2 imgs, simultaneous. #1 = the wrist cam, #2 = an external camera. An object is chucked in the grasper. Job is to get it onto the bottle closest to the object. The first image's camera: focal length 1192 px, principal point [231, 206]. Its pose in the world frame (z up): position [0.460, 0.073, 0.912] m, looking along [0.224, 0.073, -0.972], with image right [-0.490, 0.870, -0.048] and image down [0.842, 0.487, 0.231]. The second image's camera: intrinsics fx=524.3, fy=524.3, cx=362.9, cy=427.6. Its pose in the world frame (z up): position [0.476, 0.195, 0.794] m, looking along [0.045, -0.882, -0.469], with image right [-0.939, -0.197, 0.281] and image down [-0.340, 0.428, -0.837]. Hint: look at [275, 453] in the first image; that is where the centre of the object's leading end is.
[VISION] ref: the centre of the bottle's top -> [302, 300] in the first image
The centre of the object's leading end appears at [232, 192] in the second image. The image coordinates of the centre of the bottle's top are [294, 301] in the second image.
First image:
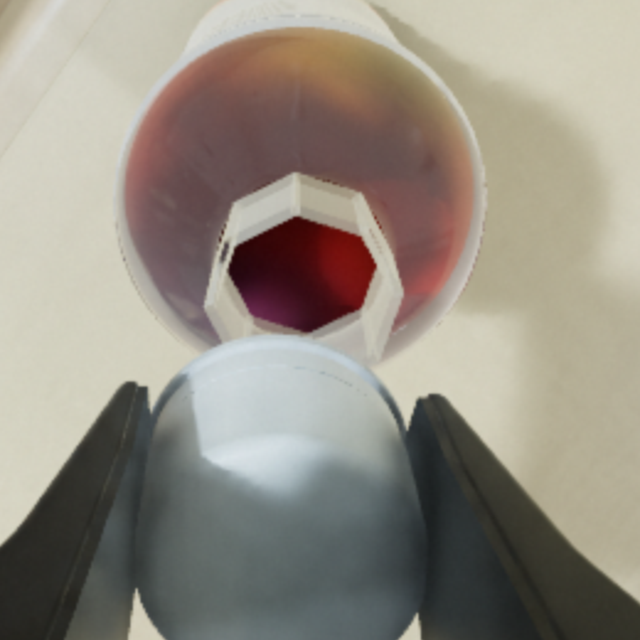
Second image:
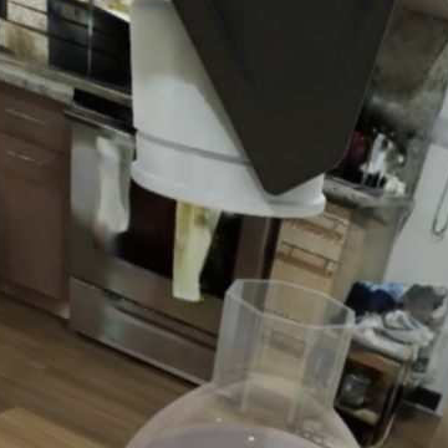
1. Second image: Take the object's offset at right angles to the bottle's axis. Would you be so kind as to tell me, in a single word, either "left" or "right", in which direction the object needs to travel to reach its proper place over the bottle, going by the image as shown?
right

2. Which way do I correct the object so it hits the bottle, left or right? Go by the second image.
right

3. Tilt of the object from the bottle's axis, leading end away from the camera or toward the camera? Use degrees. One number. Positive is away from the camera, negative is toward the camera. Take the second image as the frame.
2

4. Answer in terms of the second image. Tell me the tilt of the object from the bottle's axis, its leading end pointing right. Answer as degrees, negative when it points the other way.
5

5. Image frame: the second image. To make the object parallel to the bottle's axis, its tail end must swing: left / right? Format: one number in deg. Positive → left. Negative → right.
-5
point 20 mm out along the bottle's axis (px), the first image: [304, 354]
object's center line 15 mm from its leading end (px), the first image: [277, 525]
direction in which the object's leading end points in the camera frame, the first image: [0.02, -0.33, 0.94]
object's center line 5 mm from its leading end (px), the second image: [234, 160]
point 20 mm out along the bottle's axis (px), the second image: [320, 192]
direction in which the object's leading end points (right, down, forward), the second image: [-0.19, 0.83, 0.53]
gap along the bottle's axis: 0.016 m
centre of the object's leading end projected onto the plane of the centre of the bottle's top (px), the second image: [218, 282]
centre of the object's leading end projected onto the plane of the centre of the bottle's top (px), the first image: [277, 401]

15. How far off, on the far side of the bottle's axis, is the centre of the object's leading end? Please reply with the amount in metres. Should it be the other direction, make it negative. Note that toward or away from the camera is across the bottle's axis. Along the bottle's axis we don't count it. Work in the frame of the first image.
0.014

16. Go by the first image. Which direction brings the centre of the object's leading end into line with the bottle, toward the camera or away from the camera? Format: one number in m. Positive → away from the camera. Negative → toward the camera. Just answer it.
-0.014

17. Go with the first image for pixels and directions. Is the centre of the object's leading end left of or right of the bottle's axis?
left

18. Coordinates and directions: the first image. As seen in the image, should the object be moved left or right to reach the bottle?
Right

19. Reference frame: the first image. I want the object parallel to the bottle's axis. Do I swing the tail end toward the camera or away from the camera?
toward

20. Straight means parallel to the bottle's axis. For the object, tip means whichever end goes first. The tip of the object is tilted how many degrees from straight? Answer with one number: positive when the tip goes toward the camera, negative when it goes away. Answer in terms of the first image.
+6°
